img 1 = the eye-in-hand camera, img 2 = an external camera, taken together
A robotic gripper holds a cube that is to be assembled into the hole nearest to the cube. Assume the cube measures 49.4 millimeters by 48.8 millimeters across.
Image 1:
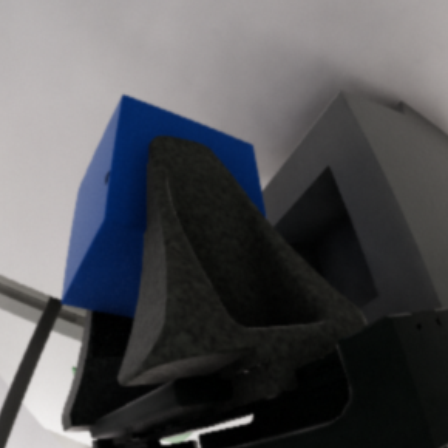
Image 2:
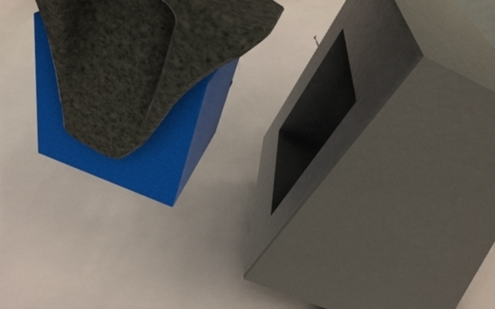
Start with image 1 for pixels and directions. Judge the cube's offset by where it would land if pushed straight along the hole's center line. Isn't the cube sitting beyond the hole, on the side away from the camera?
Yes

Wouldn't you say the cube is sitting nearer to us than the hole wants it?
No

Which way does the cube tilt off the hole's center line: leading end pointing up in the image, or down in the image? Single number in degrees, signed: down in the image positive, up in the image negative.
+9.7

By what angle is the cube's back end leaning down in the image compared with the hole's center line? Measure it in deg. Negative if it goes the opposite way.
-9.7

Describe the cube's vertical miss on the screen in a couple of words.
Too far up

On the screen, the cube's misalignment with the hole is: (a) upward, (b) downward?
(a) upward

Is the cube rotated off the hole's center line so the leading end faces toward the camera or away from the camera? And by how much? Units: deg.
Away, 2.7°

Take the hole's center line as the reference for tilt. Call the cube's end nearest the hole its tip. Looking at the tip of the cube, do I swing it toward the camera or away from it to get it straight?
Toward

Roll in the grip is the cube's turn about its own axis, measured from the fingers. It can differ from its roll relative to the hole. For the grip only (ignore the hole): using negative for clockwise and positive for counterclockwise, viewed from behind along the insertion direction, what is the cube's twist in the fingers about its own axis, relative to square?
1.5°

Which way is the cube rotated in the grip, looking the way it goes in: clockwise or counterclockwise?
counterclockwise
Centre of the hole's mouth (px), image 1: (310, 262)
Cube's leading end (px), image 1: (224, 238)
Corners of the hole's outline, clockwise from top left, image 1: (328, 164), (378, 296), (290, 351), (262, 239)
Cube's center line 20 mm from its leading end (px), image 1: (173, 224)
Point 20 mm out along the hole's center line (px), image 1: (264, 260)
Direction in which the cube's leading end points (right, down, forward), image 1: [0.84, 0.25, 0.48]
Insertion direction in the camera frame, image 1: [0.89, 0.08, 0.45]
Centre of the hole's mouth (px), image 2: (307, 119)
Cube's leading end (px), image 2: (214, 114)
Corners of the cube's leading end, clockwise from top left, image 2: (251, 26), (216, 133), (174, 208), (209, 83)
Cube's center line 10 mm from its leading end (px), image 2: (187, 104)
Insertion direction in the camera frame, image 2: [0.91, 0.38, 0.17]
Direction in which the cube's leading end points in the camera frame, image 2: [0.93, 0.38, 0.00]
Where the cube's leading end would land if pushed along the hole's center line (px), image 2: (293, 148)
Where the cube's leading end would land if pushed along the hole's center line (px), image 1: (295, 244)

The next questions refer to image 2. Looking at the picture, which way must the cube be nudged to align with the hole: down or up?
Up

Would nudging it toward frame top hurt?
No
